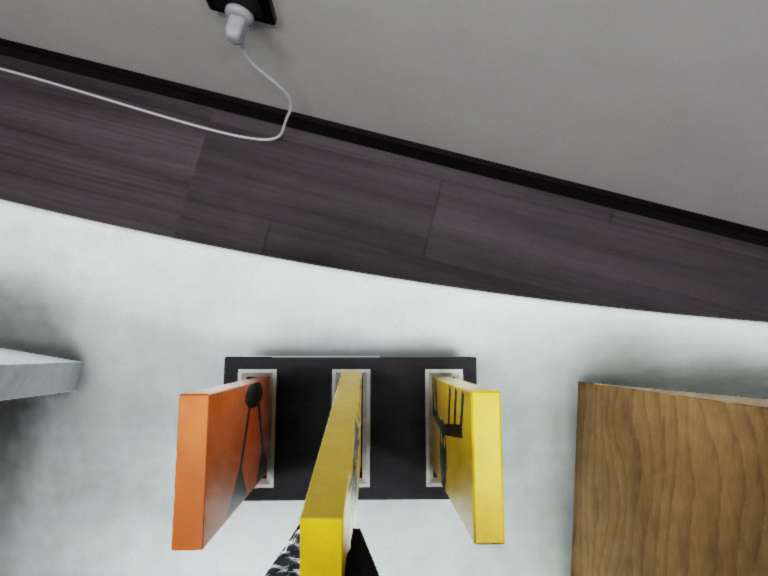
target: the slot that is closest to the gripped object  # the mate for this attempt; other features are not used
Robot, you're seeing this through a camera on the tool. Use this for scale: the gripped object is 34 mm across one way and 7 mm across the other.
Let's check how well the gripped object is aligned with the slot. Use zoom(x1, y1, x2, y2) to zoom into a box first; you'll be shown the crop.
zoom(220, 246, 550, 576)
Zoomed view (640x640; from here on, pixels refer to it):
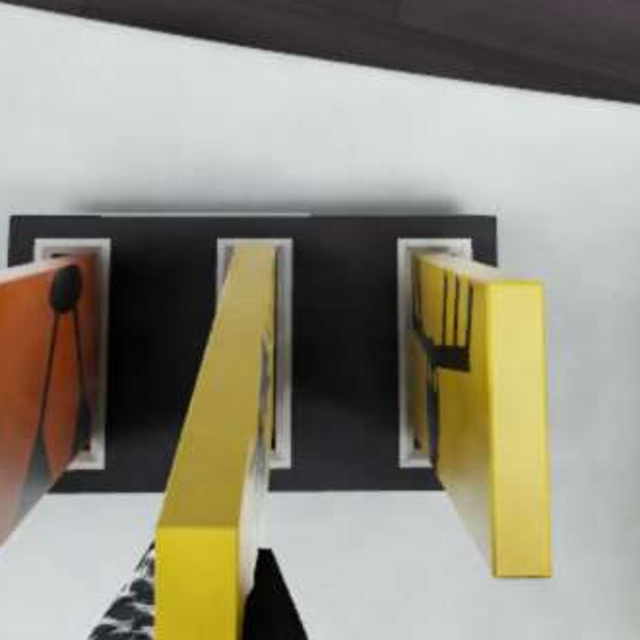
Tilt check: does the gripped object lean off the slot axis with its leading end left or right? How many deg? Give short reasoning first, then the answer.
Leading end at (254, 335)
50 mm back along its center line: (233, 473)
If it were straight, that would be at (240, 387)
The difference has a component of 7.3 px left
At about 7.81 px/mm, that's 7.3 / 7.81 = 0.9 mm
Its back end leans asin(0.9 / 50) = 1° that way, so its leading end points right
So: right, 1°
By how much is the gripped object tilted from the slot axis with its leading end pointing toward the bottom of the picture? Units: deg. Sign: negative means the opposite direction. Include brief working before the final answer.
Leading end at (254, 335)
50 mm back along its center line: (233, 473)
If it were straight, that would be at (240, 387)
The difference has a component of 88.2 px toward the bottom of the picture
At about 8.1 px/mm, that's 88.2 / 8.1 = 10.9 mm
Its back end leans asin(10.9 / 50) = 13° that way, so its leading end points toward the top of the picture
So: -13
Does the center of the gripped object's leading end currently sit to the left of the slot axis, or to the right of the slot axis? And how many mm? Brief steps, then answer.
Leading end at (254, 335), slot at (253, 351)
Gap along the axis ≈ 5.7 mm
Pushed straight in, it lands at (255, 331)
Its miss has a component of 1.8 px right
Scale that way ≈ 5.39 px/mm
Offset = 1.8 / 5.39 = 0.3 mm
So: right, 0.3 mm
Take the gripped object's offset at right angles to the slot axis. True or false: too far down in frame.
False
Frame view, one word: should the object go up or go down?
down
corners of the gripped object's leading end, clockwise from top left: (235, 242), (275, 242), (272, 426), (234, 426)
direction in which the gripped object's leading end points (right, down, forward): [-0.01, -0.09, 1.00]
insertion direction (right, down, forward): [-0.03, 0.13, 0.99]
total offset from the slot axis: 3.8 mm
